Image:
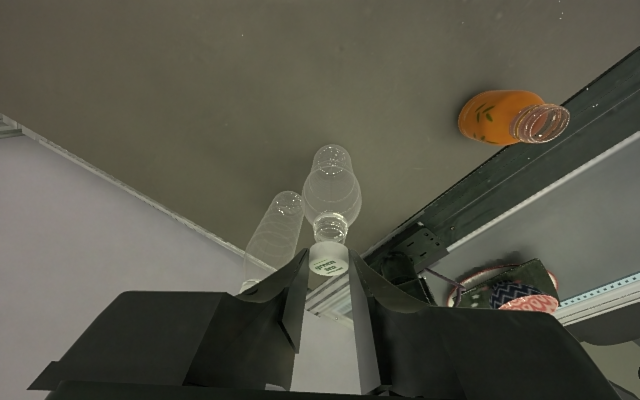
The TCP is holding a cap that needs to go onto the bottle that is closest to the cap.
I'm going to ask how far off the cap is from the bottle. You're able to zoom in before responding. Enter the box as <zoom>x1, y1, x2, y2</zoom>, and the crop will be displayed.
<zoom>280, 200, 380, 300</zoom>
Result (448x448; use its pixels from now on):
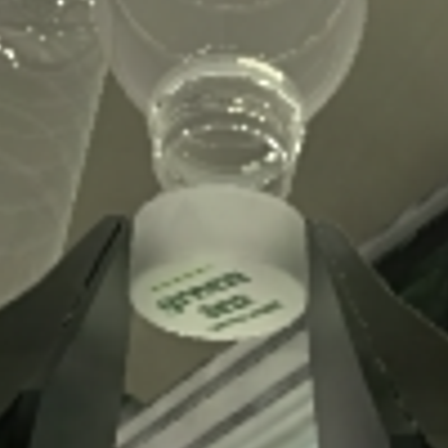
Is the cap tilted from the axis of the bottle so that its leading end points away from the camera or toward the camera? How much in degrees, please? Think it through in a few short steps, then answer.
If it were straight, the cap would be seen about 45° from end-on
It's seen about 59° from end-on
Its rear end leans 59 - 45 = 14° away from the camera, so its leading end points toward the camera
Answer: toward, 14 deg
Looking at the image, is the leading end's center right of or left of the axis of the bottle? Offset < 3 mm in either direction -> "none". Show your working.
Leading end at (218, 233), bottle at (224, 176)
Gap along the axis ≈ 12.3 mm
Pushed straight on, it lands at (220, 185)
Its miss has a component of 3.8 px left
Scale that way ≈ 5.39 px/mm
Offset = 3.8 / 5.39 = 0.7 mm
Answer: none
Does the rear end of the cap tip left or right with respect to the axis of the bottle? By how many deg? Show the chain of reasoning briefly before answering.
Leading end at (218, 233)
10 mm back along its center line: (218, 287)
If it were straight, that would be at (217, 278)
The difference has a component of 0.9 px right
At about 6.09 px/mm, that's 0.9 / 6.09 = 0.1 mm
Its rear end leans asin(0.1 / 10) = 1° that way, so its leading end points left
Answer: right, 1 deg
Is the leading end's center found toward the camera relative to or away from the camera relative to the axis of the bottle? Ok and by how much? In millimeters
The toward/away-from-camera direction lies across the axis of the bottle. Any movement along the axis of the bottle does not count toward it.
away, 2.2 mm
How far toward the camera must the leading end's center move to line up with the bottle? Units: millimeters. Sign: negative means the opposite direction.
2.2
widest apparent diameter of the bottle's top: 133 px
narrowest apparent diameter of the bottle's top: 102 px
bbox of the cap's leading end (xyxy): [131, 183, 306, 277]
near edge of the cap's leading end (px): (220, 183)
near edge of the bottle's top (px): (226, 122)
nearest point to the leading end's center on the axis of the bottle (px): (223, 224)
